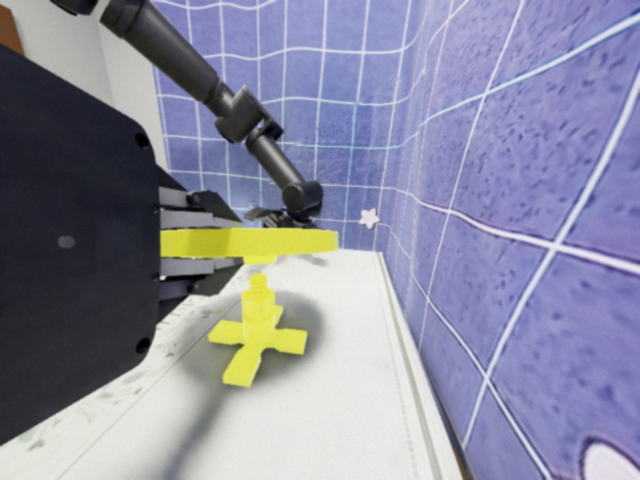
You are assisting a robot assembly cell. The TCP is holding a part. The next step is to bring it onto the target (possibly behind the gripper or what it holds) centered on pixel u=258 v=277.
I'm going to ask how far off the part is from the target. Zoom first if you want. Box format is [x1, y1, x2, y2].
[200, 200, 300, 300]
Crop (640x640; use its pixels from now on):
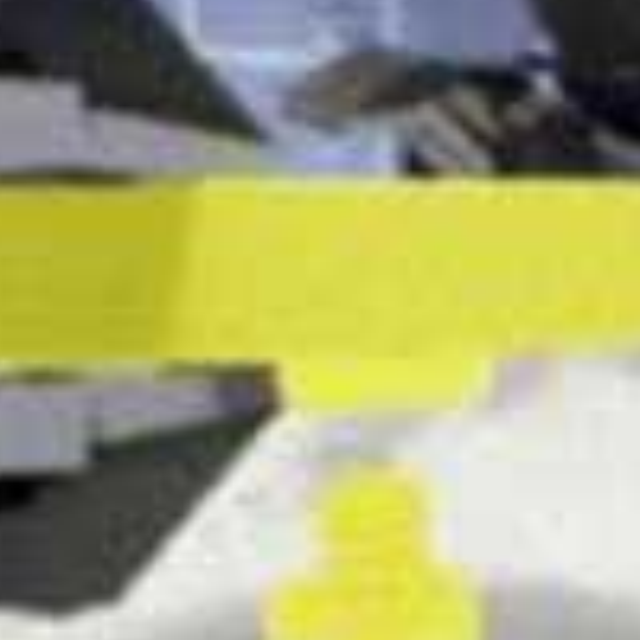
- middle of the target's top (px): (372, 493)
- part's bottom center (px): (379, 398)
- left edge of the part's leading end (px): (263, 404)
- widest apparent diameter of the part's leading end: 227 px
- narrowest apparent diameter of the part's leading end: 18 px
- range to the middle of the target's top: 25.9 cm
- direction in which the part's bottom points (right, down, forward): [0.02, 1.00, -0.02]
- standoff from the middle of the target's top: 20 mm
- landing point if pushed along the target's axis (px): (381, 493)

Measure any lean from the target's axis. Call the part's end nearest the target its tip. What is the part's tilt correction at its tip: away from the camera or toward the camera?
The tip needs 19.0° away from the camera.

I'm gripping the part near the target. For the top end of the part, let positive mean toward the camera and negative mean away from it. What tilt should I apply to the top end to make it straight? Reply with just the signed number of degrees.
19.0

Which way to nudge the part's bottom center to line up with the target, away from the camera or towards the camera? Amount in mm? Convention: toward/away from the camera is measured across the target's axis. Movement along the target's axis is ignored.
Can't tell exactly from this view: somewhere between 6 mm towards and 5 mm away. I'd look again from closer, or from another side.

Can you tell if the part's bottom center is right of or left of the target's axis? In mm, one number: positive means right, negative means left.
2
